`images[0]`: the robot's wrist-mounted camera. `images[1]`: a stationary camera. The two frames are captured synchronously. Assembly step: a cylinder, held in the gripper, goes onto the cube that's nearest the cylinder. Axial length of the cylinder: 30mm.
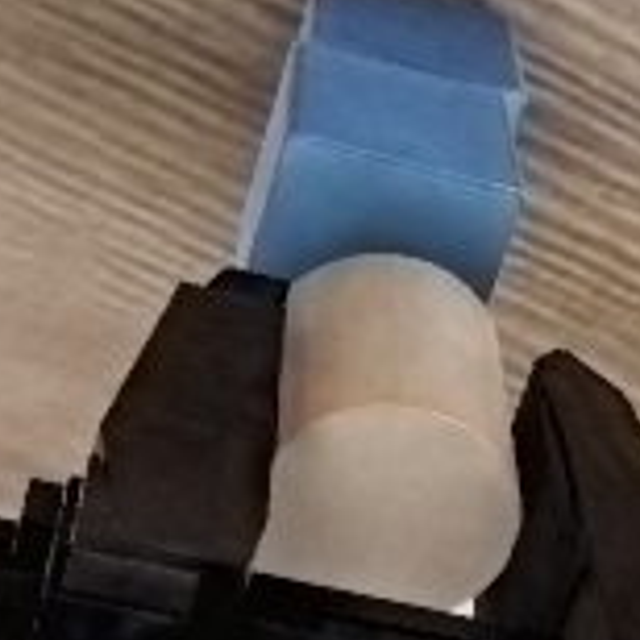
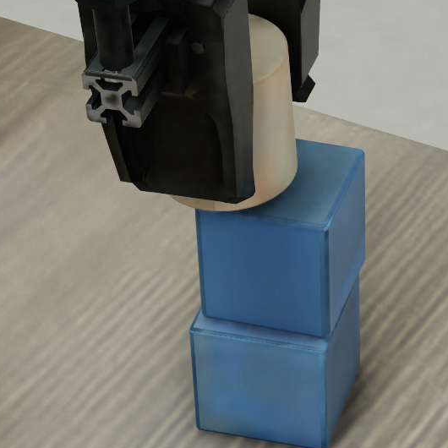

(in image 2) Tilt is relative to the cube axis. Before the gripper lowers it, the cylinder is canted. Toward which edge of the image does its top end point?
Left
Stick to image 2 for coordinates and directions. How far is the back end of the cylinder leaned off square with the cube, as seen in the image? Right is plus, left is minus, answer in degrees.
-2.4°
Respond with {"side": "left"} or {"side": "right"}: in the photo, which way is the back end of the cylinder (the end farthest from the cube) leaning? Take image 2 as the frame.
{"side": "left"}
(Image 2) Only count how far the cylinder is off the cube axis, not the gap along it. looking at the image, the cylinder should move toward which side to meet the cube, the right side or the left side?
the right side
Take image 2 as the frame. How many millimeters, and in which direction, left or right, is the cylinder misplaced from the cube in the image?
10.9 mm, left
